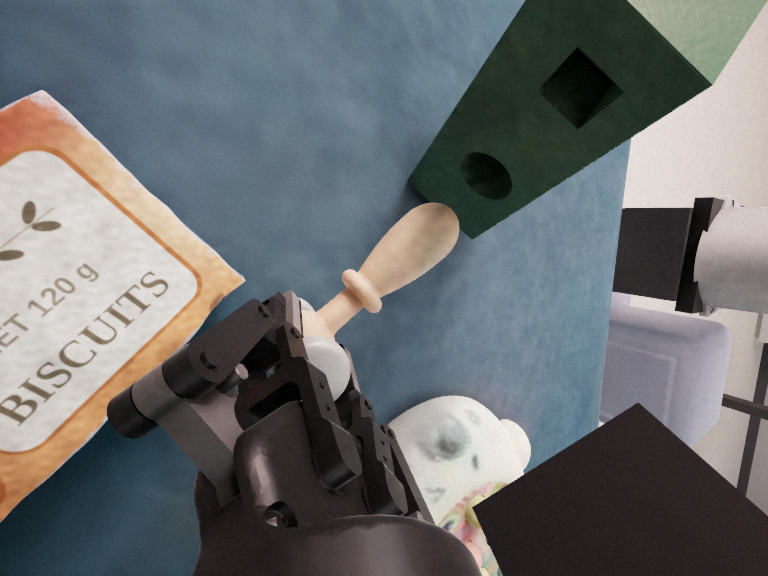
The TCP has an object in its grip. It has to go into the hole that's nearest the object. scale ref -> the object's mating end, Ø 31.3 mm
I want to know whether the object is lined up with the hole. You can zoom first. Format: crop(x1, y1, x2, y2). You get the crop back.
crop(260, 70, 620, 430)
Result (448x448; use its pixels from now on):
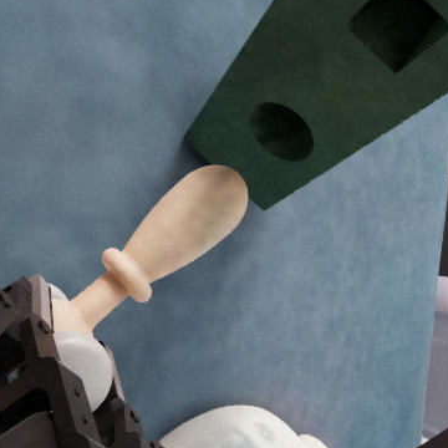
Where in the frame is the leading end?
(238, 177)
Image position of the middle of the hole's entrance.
(280, 133)
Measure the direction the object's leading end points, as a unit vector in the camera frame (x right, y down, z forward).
[0.75, -0.65, 0.13]
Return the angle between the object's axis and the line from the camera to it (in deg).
68
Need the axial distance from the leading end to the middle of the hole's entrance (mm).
28.1
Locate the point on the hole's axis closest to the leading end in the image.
(245, 175)
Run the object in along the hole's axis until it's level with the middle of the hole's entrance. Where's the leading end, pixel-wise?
(273, 135)
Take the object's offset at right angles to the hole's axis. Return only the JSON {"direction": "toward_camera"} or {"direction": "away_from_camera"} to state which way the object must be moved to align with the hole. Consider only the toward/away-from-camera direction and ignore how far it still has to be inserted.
{"direction": "toward_camera"}
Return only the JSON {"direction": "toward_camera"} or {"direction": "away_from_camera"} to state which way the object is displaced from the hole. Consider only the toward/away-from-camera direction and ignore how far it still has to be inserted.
{"direction": "away_from_camera"}
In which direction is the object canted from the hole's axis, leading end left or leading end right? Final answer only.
right
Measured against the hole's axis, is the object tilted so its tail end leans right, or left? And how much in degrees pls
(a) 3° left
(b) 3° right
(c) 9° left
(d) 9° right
c
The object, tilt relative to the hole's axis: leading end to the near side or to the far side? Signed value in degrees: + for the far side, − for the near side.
-8
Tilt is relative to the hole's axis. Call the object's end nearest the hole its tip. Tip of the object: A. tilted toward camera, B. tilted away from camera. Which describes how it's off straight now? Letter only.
A
